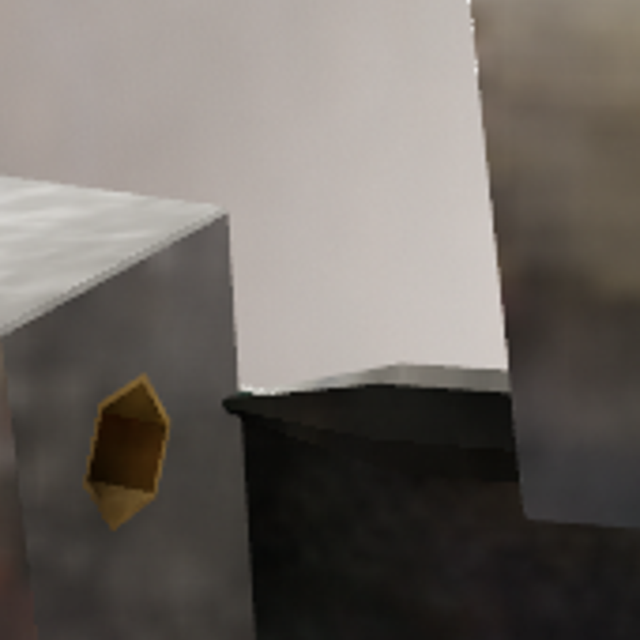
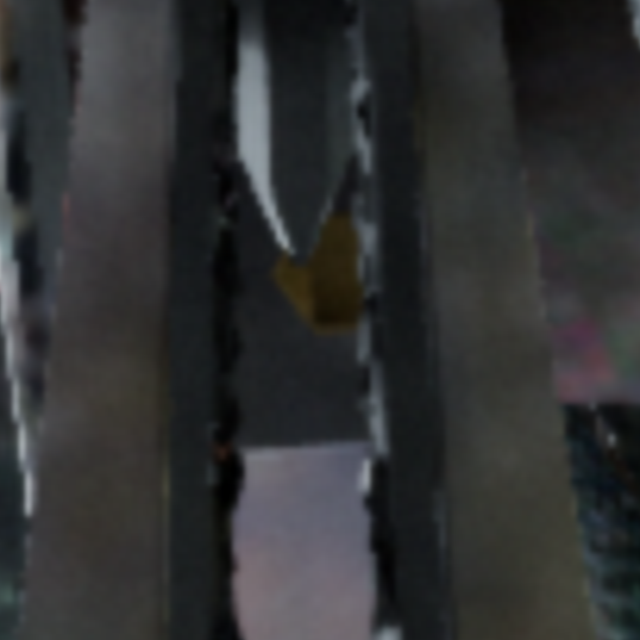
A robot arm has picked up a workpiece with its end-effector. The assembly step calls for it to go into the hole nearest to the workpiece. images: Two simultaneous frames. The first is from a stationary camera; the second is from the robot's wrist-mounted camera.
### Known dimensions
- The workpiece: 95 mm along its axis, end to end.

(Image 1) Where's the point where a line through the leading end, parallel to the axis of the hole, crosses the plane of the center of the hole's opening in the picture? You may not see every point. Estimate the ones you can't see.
(153, 390)

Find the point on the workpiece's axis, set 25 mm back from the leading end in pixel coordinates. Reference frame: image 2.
(294, 56)

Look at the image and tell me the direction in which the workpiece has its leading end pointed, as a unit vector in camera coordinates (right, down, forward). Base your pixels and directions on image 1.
[-0.94, -0.06, 0.34]

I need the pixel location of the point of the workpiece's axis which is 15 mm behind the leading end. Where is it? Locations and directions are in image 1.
(408, 418)

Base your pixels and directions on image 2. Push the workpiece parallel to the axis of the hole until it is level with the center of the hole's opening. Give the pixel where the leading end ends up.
(300, 313)

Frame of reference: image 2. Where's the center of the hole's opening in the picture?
(349, 269)

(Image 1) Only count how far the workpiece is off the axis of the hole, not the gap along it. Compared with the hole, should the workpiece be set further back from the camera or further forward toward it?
Further forward

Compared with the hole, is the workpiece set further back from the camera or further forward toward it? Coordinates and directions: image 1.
Further back

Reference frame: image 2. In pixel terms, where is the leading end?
(299, 261)

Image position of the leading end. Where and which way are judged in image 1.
(224, 403)

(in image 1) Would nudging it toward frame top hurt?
Yes

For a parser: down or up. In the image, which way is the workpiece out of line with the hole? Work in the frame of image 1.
up

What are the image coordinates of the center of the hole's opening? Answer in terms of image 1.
(128, 452)

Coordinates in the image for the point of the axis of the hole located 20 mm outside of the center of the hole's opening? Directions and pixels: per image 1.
(372, 499)

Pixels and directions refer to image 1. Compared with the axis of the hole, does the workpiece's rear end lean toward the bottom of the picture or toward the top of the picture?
up

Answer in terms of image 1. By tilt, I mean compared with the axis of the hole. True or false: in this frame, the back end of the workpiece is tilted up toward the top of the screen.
True

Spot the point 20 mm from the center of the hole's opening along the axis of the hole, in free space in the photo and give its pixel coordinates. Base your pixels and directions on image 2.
(349, 91)

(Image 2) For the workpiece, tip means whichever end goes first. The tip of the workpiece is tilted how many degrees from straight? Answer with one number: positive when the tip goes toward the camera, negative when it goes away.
-5°

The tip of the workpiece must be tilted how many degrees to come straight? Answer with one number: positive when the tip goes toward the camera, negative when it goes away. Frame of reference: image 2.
+5°

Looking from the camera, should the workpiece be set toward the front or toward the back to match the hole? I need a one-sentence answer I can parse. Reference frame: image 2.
It should be set toward the back.

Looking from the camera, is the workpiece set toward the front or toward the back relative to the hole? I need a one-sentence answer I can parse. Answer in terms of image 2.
It is set toward the front.
